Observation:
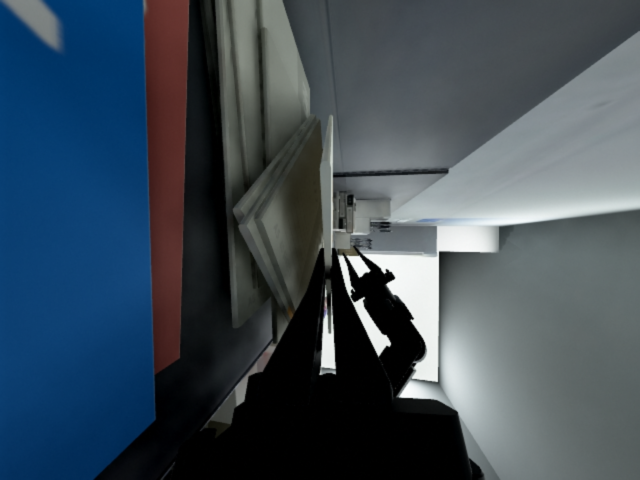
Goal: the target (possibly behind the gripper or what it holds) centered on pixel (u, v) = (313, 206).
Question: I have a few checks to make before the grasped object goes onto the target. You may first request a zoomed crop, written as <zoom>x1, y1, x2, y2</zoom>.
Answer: <zoom>200, 60, 550, 410</zoom>
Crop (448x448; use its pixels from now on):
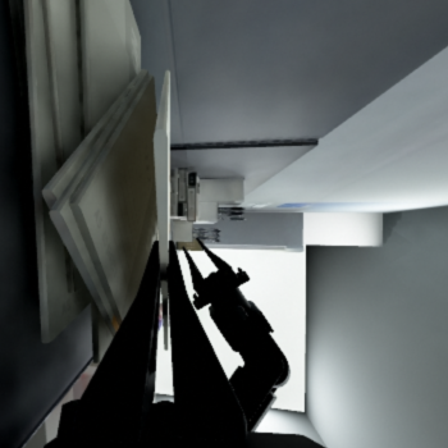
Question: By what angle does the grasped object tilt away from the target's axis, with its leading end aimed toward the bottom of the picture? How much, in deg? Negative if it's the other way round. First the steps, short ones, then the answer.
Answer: Leading end at (164, 184)
10 mm back along its center line: (177, 184)
If it were straight, that would be at (177, 184)
The difference has a component of 0.1 px toward the top of the picture
At about 1.28 px/mm, that's 0.1 / 1.28 = 0.1 mm
Its back end leans asin(0.1 / 10) = 1° that way, so its leading end points toward the bottom of the picture
Final answer: 1
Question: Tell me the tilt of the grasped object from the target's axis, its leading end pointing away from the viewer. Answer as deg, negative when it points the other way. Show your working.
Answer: If it were straight, the grasped object would be seen about 83° from end-on
It's seen about 88° from end-on
Its back end leans 88 - 83 = 5° away from the viewer, so its leading end points toward the viewer
Final answer: -5
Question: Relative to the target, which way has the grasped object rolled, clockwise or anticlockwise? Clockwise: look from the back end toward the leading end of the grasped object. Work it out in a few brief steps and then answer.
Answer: Across its leading end, its midline runs from (162, 84) to (166, 248)
Matched to the target, that would run from (161, 86) to (166, 243)
So it's rolled about 5° clockwise
Final answer: clockwise
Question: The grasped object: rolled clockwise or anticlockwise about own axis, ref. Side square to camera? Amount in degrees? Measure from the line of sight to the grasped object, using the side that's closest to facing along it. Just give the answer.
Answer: anticlockwise, 27°
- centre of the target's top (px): (145, 187)
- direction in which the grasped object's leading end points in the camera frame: [-1.00, 0.01, 0.08]
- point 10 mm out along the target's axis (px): (157, 187)
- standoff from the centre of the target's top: 15.1 mm
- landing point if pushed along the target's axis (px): (146, 184)
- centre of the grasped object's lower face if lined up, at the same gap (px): (164, 187)
